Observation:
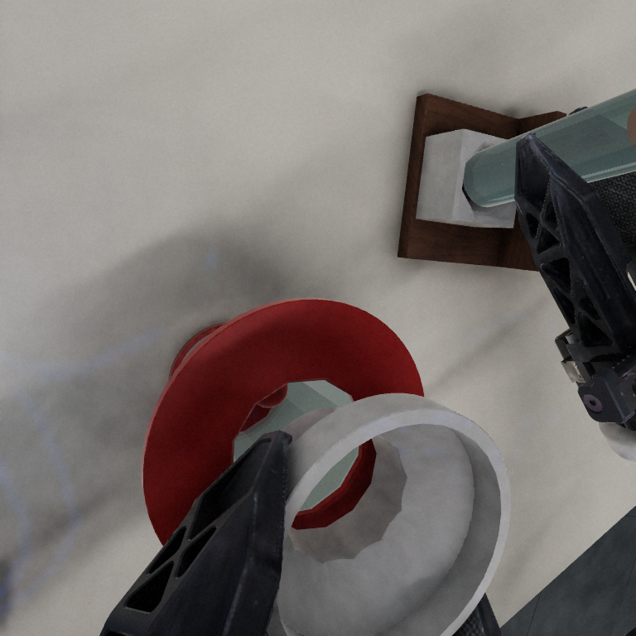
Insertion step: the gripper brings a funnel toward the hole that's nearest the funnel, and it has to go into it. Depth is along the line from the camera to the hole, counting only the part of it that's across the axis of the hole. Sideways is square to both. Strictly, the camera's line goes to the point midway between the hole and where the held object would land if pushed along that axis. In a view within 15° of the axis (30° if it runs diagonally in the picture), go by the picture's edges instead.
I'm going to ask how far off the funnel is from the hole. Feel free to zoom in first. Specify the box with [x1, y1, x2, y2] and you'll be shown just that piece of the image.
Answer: [170, 340, 430, 600]
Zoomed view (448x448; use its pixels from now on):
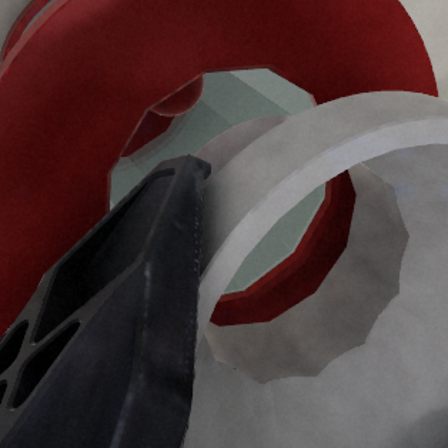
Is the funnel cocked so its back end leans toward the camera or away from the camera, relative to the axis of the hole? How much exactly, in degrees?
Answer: toward, 1 deg
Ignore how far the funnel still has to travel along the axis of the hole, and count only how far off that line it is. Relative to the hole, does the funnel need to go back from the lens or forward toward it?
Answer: Forward toward the lens, 4 mm.
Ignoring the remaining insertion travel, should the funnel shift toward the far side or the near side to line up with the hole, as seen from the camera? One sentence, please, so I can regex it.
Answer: It should shift toward the near side.
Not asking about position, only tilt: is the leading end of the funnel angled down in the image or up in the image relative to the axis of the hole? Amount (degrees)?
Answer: up, 1 deg
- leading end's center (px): x=262, y=224
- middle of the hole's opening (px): x=230, y=192
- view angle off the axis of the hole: 36 deg
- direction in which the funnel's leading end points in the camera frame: [-0.43, -0.17, 0.89]
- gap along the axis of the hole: 0.8 cm
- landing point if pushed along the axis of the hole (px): x=242, y=205
